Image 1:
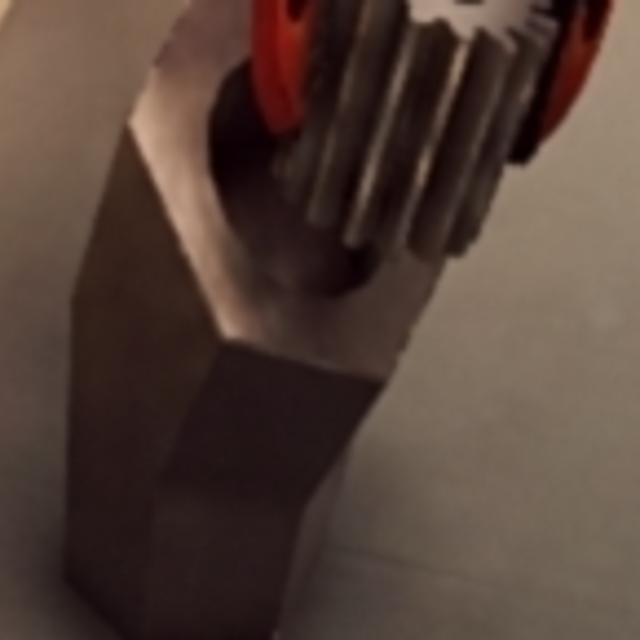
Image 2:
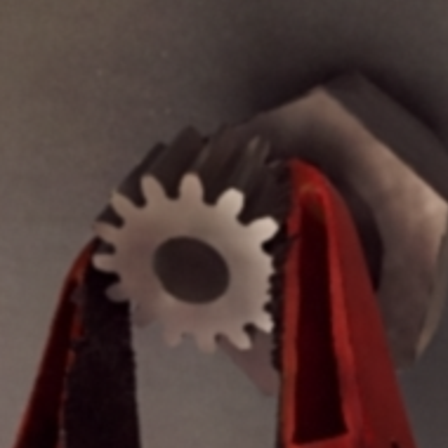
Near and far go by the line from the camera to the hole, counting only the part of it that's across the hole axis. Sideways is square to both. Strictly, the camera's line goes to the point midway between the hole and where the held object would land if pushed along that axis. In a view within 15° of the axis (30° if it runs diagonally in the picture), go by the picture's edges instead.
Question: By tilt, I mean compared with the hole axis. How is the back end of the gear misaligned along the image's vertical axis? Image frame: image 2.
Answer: Tilted down
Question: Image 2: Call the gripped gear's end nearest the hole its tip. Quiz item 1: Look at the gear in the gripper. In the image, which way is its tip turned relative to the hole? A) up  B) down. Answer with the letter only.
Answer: A
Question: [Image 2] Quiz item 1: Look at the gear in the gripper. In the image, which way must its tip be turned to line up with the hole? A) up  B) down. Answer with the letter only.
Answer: B
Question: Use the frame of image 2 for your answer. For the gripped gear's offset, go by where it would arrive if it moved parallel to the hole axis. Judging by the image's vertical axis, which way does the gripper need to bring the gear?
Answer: Down
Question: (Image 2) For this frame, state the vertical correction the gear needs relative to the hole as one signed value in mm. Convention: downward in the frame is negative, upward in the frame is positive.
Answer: -15 mm
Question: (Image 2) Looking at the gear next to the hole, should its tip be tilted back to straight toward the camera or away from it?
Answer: Its tip should be tilted back toward the camera.
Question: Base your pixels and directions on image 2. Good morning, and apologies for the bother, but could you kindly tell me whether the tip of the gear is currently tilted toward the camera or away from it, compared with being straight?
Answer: Away
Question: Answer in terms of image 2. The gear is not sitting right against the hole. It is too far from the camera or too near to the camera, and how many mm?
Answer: Too far from the camera, by 8 mm.
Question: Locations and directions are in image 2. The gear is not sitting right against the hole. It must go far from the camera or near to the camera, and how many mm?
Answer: Near to the camera, by 8 mm.
